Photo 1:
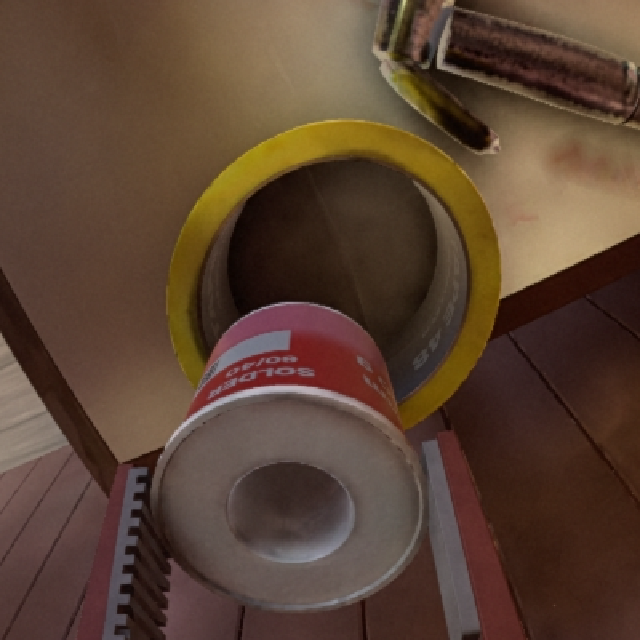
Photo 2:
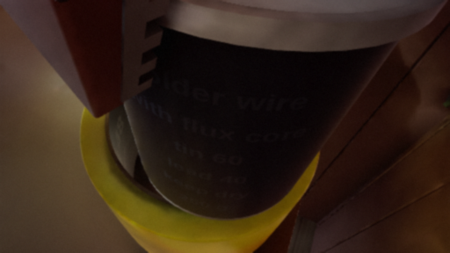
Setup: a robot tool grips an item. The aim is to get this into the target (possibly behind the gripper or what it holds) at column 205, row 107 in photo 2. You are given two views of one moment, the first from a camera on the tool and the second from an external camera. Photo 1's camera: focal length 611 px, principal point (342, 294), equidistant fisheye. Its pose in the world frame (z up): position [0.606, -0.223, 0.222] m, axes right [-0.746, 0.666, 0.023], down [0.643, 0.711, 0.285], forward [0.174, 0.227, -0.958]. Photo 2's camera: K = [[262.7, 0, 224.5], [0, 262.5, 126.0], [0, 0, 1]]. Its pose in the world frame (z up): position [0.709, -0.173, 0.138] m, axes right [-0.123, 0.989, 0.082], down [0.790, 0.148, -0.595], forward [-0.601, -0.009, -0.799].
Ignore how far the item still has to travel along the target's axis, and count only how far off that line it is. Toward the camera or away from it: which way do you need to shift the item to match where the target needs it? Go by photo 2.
Away
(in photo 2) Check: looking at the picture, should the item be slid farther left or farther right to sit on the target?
Farther left
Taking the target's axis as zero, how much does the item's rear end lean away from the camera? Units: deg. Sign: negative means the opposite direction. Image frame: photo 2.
1
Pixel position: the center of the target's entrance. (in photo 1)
(334, 301)
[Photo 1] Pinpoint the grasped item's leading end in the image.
(296, 389)
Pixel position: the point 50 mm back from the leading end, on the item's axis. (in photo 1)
(291, 493)
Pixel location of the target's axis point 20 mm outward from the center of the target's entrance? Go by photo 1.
(335, 324)
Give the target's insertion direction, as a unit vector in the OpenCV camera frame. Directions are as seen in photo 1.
[-0.02, -0.29, 0.96]
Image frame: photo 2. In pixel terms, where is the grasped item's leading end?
(223, 140)
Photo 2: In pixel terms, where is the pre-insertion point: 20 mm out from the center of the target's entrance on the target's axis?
(207, 70)
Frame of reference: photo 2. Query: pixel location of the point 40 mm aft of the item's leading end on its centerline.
(241, 30)
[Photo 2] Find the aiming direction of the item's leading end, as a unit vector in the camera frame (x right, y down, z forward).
[-0.10, 0.60, 0.79]
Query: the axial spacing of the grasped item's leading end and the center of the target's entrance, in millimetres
12 mm
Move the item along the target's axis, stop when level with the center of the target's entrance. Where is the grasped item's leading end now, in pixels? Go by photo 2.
(220, 158)
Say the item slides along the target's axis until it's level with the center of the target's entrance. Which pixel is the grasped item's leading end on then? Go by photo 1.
(298, 372)
